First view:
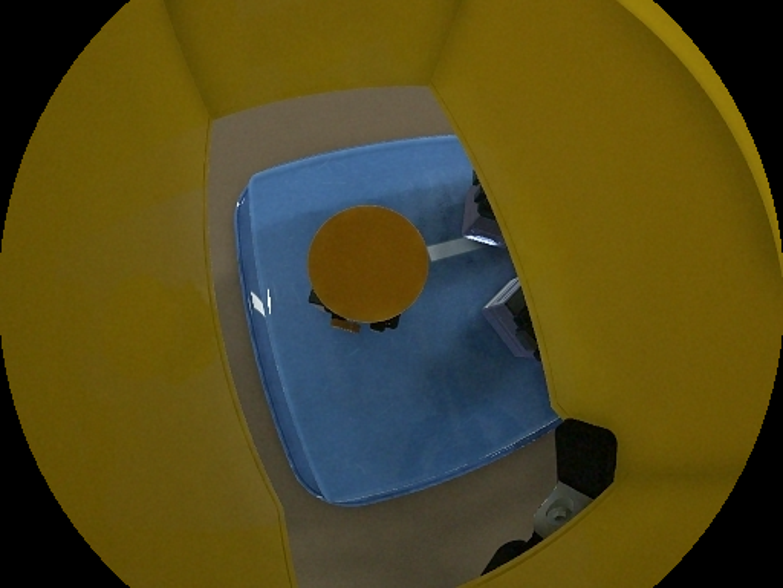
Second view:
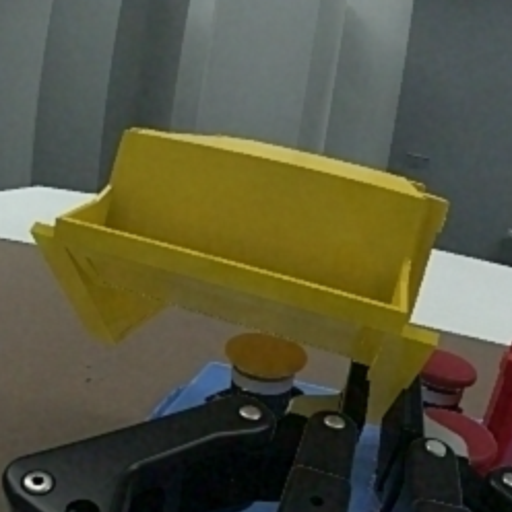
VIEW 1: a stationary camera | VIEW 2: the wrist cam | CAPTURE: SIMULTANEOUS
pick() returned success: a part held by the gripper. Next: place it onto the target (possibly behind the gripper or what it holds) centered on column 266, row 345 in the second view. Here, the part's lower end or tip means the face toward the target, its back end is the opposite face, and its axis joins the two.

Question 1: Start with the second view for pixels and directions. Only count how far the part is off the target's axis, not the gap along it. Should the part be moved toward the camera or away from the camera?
toward the camera
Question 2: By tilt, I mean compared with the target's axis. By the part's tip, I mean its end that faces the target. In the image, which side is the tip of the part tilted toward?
Left
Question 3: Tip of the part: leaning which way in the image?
Left
